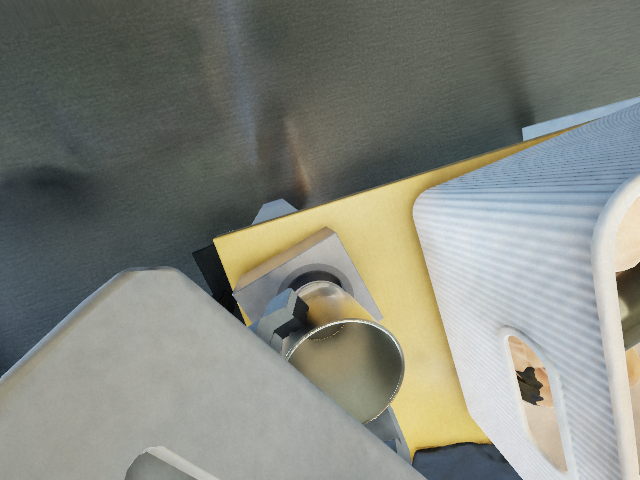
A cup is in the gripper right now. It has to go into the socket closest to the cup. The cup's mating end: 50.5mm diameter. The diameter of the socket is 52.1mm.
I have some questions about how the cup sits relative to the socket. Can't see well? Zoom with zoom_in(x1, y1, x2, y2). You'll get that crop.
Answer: zoom_in(240, 240, 410, 410)
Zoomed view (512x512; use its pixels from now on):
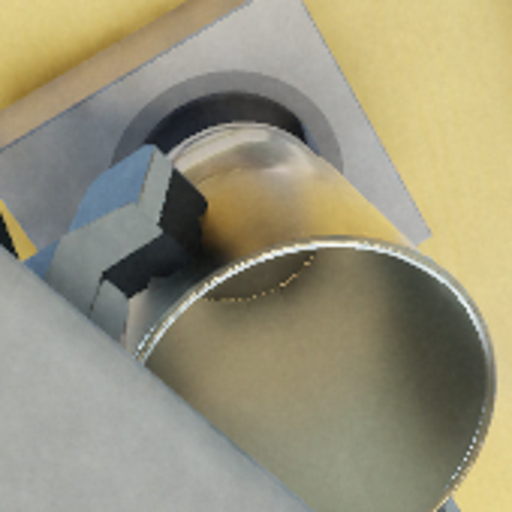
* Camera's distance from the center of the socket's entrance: 21.3 cm
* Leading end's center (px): (236, 210)
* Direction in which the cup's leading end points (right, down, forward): [-0.18, -0.21, 0.96]
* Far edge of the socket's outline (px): (260, 269)
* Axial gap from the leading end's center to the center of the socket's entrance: 13.6 mm
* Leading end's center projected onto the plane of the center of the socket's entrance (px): (227, 188)
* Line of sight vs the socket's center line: 25°
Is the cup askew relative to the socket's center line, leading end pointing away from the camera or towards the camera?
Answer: Towards
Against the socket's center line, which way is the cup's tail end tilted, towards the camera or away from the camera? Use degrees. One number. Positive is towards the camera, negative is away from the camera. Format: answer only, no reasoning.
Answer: -3
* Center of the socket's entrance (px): (228, 186)
